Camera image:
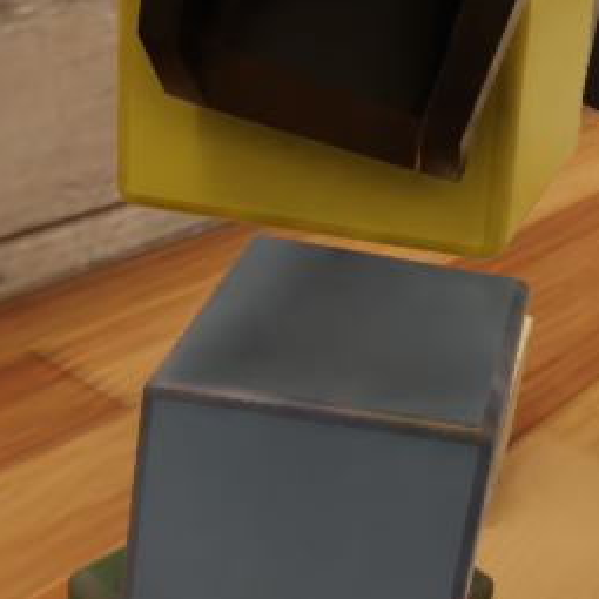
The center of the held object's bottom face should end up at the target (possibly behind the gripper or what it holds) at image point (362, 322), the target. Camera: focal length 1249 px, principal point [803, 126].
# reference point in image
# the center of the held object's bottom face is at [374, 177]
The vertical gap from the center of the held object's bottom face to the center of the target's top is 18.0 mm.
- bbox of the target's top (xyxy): [138, 227, 533, 437]
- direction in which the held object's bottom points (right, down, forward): [-0.15, 0.95, 0.28]
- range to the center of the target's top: 12.7 cm
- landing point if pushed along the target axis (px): [348, 356]
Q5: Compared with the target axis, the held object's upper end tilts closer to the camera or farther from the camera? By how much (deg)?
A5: 5 degrees farther
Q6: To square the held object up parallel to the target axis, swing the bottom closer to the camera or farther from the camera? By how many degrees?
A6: 5 degrees farther
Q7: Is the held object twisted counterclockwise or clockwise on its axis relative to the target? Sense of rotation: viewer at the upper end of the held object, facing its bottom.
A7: clockwise
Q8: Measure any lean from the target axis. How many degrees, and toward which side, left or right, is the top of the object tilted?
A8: 4 degrees, left
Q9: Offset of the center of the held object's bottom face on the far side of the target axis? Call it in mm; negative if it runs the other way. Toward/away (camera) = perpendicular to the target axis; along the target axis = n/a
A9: -6
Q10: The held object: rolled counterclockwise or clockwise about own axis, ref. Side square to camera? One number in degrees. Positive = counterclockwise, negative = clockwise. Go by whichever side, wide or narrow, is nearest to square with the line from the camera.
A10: -19
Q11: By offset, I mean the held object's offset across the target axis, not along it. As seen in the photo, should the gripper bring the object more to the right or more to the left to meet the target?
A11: It should bring it more to the right.
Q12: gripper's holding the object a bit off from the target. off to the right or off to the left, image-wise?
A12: to the left
